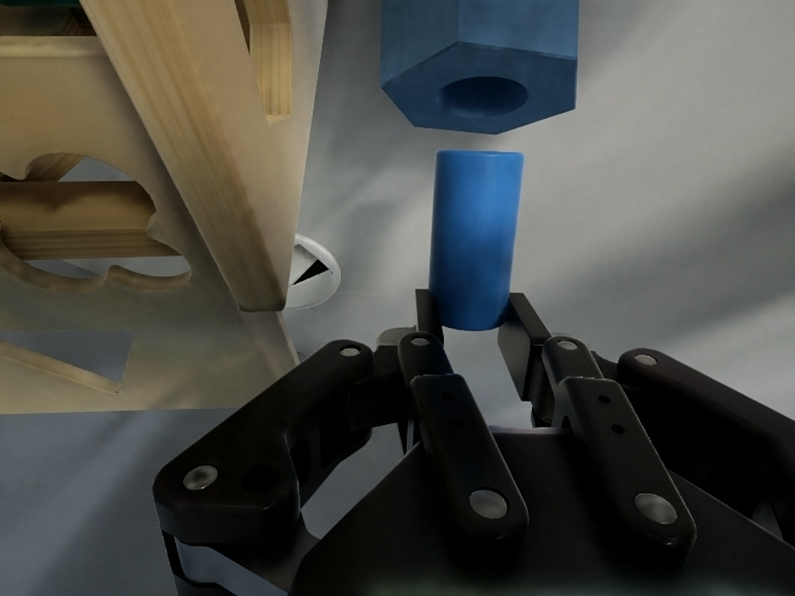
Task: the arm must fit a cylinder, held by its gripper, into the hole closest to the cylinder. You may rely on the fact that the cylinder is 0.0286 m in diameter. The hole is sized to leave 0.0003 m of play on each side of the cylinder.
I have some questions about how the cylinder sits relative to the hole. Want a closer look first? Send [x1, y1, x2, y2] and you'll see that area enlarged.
[290, 30, 680, 420]
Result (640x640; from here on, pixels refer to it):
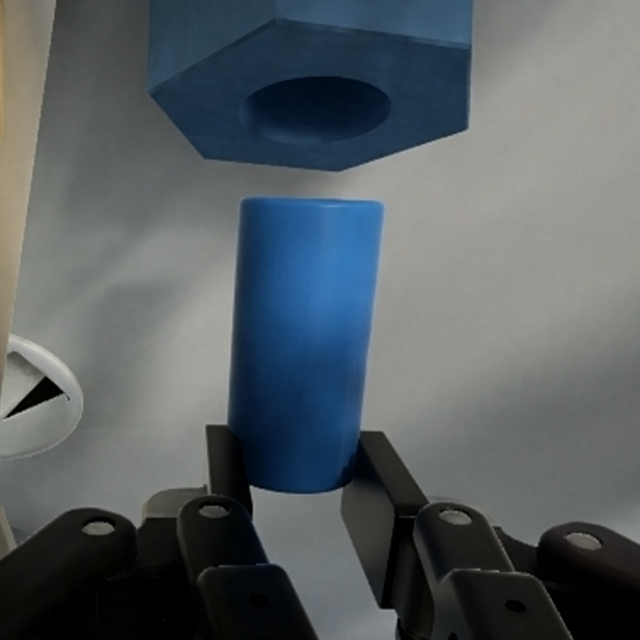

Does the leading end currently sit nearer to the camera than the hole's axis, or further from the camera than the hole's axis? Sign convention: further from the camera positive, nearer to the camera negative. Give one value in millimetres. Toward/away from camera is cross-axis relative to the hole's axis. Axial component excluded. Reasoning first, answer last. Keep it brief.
Leading end at [311, 198], hole at [313, 113]
Gap along the axis ≈ 15.9 mm
Pushed straight in, it lands at [314, 118]
Its miss has a component of 5.1 px further from the camera
Scale that way ≈ 2.26 px/mm
Offset = 5.1 / 2.26 = 2.3 mm
=> +2.3

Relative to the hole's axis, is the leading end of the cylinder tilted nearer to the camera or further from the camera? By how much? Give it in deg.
Nearer, 19°

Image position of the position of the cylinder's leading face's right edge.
[385, 200]

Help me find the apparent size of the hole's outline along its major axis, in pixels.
153 px

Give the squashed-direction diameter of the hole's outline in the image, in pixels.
67 px

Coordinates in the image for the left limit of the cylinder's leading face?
[239, 196]

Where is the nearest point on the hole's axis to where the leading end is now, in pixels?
[311, 194]
